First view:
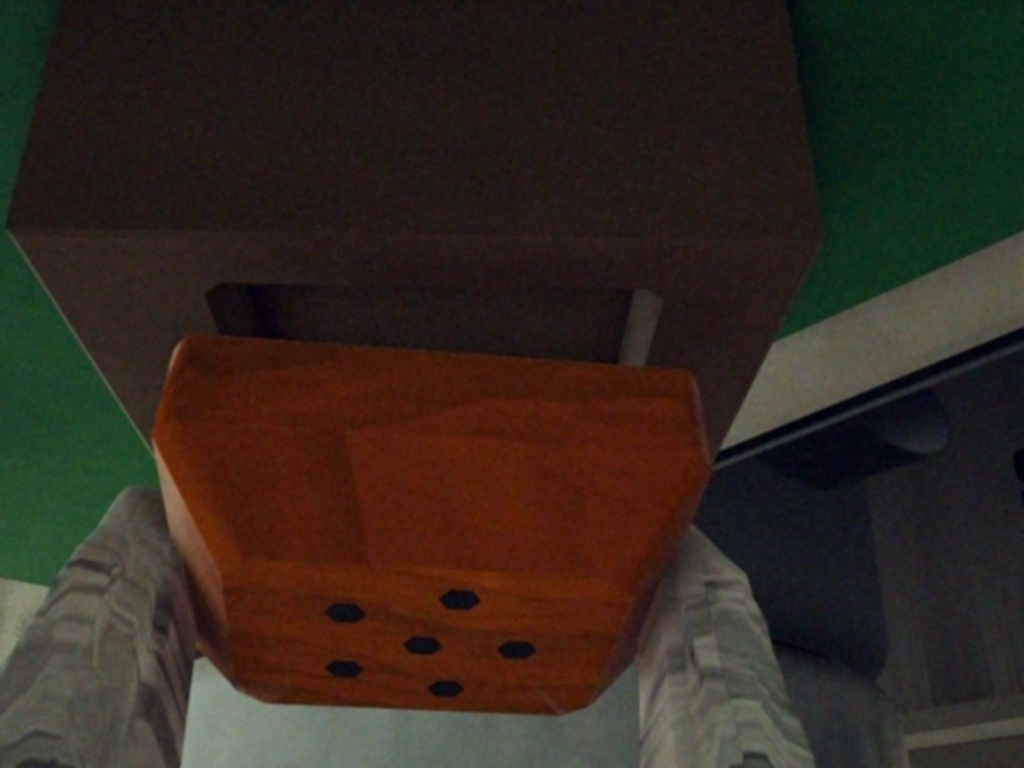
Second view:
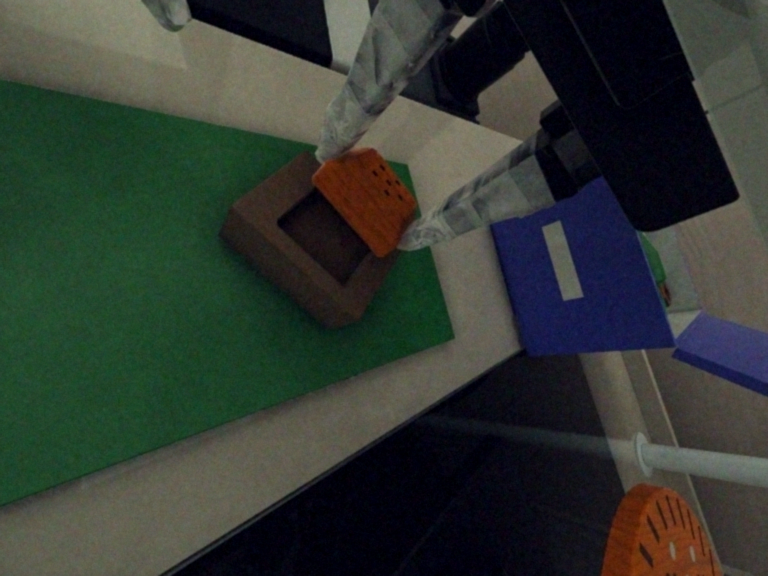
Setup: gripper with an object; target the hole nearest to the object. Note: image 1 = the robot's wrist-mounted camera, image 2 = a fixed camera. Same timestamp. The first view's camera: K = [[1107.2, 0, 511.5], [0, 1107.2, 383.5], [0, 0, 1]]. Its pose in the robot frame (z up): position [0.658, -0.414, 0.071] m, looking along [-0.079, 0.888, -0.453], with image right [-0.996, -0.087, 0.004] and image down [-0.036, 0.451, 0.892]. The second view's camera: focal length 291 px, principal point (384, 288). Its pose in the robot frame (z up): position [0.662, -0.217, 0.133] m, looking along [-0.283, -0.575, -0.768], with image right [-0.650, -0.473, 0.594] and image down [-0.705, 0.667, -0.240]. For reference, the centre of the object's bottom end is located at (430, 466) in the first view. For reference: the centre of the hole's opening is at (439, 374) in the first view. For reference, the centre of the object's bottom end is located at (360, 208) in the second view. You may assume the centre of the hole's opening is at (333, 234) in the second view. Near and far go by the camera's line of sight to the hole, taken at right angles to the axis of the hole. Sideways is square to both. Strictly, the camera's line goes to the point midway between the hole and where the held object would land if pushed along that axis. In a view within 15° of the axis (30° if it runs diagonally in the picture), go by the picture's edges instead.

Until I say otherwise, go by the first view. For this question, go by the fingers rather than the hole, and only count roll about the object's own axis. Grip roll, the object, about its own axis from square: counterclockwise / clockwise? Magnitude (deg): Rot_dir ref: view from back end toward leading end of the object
clockwise, 1.5 deg
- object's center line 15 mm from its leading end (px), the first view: (424, 604)
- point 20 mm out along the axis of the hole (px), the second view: (354, 216)
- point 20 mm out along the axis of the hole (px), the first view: (434, 548)
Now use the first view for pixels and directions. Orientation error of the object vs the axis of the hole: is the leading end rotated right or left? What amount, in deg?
right, 0.6 deg
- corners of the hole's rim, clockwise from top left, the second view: (273, 222), (321, 180), (381, 243), (347, 290)
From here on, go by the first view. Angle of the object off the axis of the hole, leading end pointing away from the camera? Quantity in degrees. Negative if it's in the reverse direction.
15.1
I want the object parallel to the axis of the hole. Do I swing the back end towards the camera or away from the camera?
away
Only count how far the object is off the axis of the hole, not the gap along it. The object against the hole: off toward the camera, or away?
toward the camera
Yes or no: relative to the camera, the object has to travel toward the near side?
No
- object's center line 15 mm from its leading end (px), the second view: (382, 188)
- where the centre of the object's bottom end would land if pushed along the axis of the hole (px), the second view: (344, 221)
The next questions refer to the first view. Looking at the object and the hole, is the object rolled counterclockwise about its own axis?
no
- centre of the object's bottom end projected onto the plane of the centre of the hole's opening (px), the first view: (435, 326)
